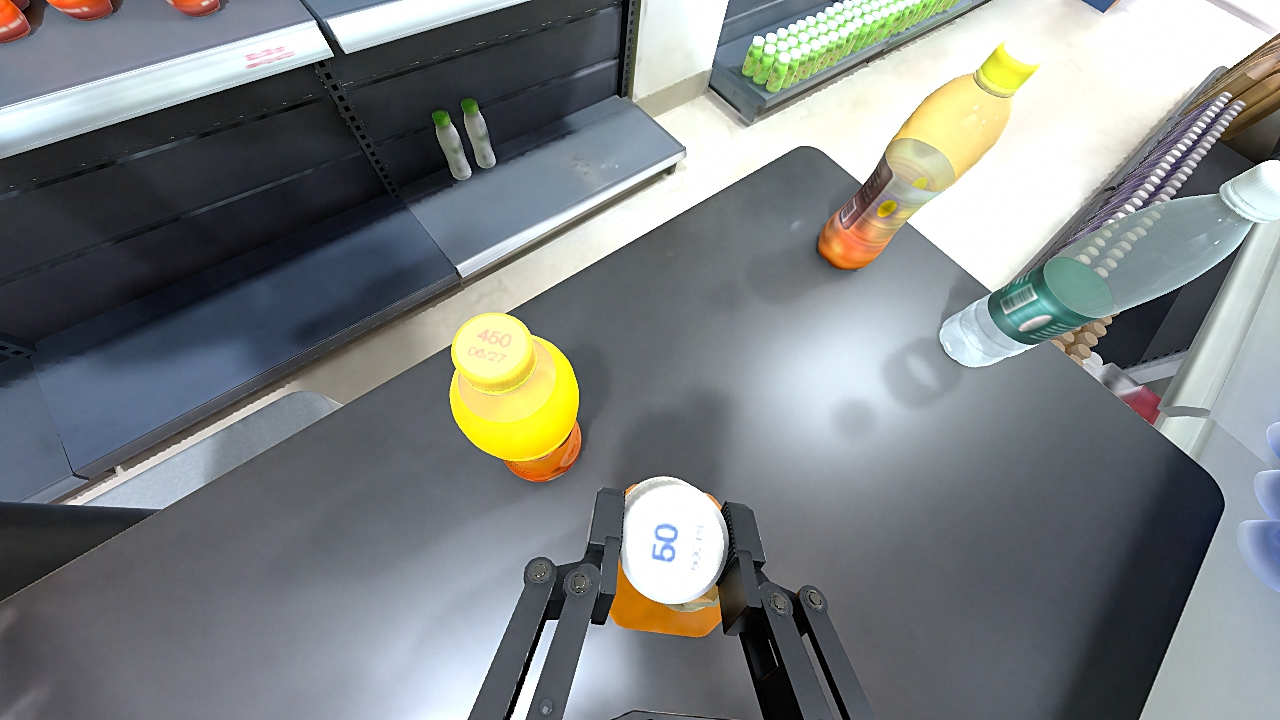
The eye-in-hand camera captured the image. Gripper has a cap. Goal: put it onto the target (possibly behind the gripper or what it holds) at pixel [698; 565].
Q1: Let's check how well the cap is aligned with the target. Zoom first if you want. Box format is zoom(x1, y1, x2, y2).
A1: zoom(540, 390, 810, 660)
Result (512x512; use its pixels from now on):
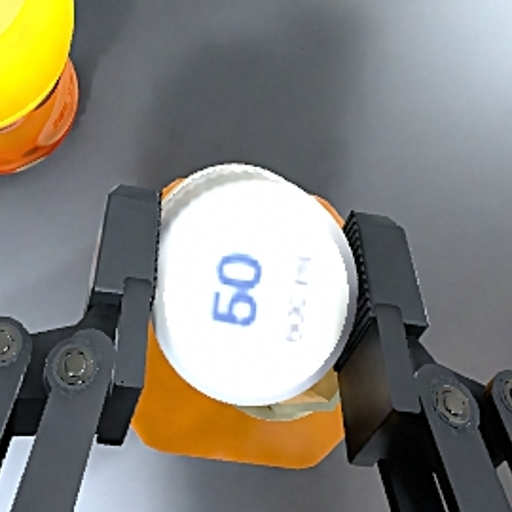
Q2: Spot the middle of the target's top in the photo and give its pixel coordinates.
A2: (299, 332)
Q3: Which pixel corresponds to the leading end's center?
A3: (233, 260)
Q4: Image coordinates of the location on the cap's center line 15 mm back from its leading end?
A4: (250, 283)
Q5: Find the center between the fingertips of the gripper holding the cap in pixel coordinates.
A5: (245, 222)
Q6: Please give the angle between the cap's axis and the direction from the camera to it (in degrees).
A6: 16
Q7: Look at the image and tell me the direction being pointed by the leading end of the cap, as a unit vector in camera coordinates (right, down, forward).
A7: [-0.11, 0.18, 0.98]
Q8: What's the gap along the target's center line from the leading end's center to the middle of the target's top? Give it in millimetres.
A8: Hard to tell from nearly end-on: roughly 0 to 12 mm. A look from the side would help.
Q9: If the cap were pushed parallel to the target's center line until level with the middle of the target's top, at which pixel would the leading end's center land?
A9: (225, 260)
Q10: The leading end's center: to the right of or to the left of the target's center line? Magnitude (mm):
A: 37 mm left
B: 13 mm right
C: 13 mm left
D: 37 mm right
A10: C
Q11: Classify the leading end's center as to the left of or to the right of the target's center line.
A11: Left
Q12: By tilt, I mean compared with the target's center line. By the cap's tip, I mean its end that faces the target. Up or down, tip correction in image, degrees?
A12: Down 13°
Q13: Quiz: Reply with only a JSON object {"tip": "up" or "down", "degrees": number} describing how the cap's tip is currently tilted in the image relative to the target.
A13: {"tip": "up", "degrees": 13}
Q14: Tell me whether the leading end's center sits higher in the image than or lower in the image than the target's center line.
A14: Higher
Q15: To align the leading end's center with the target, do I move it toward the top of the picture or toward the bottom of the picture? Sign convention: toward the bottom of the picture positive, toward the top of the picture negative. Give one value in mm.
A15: 12
